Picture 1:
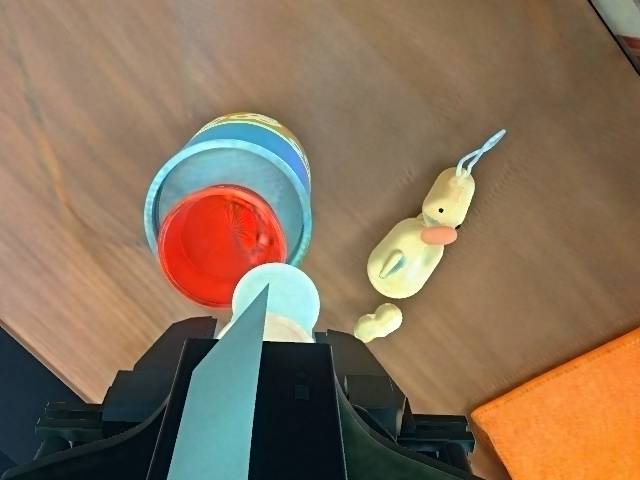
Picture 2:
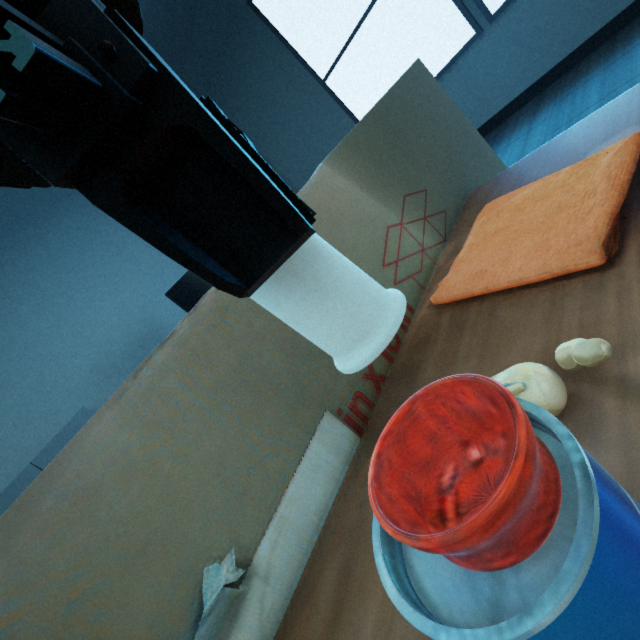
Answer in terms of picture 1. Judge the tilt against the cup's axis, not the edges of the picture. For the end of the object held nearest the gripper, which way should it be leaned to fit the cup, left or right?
right

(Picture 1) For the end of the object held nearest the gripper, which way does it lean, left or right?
left

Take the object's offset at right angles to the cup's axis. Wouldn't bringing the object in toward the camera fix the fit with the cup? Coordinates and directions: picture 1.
Yes

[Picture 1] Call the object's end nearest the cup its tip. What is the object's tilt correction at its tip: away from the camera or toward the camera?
The tip needs 4° toward the camera.

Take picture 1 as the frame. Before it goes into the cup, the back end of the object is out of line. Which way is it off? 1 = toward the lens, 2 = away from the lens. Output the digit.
1

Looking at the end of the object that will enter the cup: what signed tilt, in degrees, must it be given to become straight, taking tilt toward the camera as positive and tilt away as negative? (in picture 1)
4°

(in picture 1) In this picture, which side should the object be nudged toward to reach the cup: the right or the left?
It should be nudged toward the left.

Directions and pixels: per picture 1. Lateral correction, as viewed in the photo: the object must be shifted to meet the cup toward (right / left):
Left
